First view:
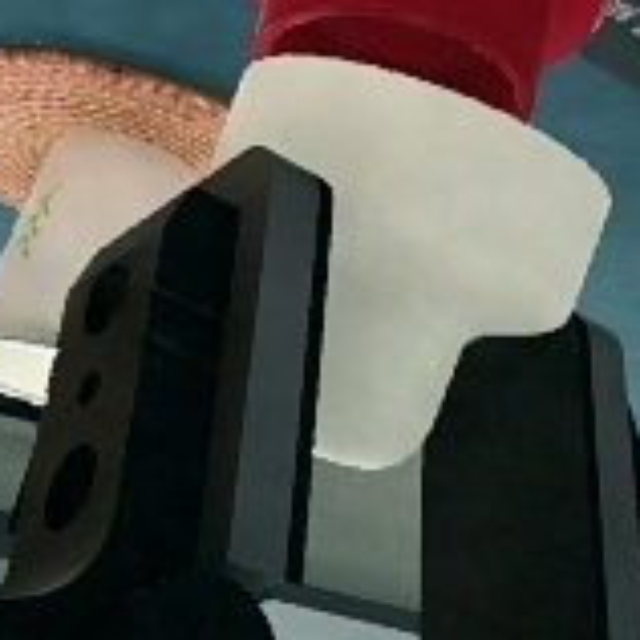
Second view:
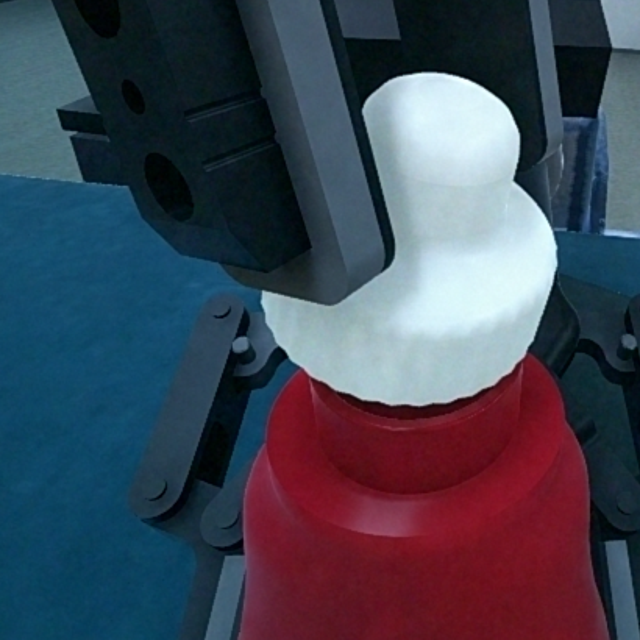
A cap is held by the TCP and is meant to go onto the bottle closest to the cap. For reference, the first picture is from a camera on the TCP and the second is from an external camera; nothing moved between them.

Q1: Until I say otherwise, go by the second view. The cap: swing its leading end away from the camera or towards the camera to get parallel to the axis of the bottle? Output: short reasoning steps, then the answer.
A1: If it were straight, the cap would be seen about 53° from end-on
It's seen about 45° from end-on
Its tail end leans 53 - 45 = 8° towards the camera, so its leading end points away from the camera
So: towards

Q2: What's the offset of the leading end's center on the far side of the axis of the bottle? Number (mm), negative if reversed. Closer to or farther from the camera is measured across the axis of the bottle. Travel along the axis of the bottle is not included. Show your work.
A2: The second view: leading end at (407, 289), bottle at (419, 344)
The first view: leading end at (426, 141), bottle at (392, 86)
Let g be the gap along the axis, d the offset away from the second view's camera, and s the offset to the right in the second view
s ≈ -1.4 mm
In the second view it looks 7.8 mm out along the axis: 0.74 g + 0.67 d + 0.01 s = 7.8
In the first view it looks 4.6 mm across the axis (right is positive): 0.99 d + 0.11 s = 4.6
Solving: g = 6.2 mm, d = 4.8 mm
So: 4.8

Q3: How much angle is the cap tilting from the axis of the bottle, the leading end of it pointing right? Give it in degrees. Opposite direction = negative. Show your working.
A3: Leading end at (407, 289)
30 mm back along its center line: (446, 108)
If it were straight, that would be at (399, 89)
The difference has a component of 45.6 px right
At about 8.52 px/mm, that's 45.6 / 8.52 = 5.4 mm
Its tail end leans asin(5.4 / 30) = 10° that way, so its leading end points left
So: -10

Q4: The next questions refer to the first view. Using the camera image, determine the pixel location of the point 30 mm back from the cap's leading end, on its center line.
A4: (320, 431)

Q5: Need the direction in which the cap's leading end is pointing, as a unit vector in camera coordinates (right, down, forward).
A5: [0.33, -0.89, 0.32]

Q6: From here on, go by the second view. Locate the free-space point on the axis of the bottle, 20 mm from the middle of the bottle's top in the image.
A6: (415, 224)

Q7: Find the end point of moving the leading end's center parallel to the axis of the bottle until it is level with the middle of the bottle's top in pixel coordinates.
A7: (408, 323)

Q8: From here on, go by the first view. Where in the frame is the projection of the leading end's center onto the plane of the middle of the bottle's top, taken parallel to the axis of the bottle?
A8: (438, 87)

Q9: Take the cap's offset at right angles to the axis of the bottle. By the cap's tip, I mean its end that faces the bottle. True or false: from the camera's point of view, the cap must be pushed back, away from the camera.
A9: True

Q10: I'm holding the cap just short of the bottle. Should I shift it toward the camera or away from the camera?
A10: I should shift it away from the camera.
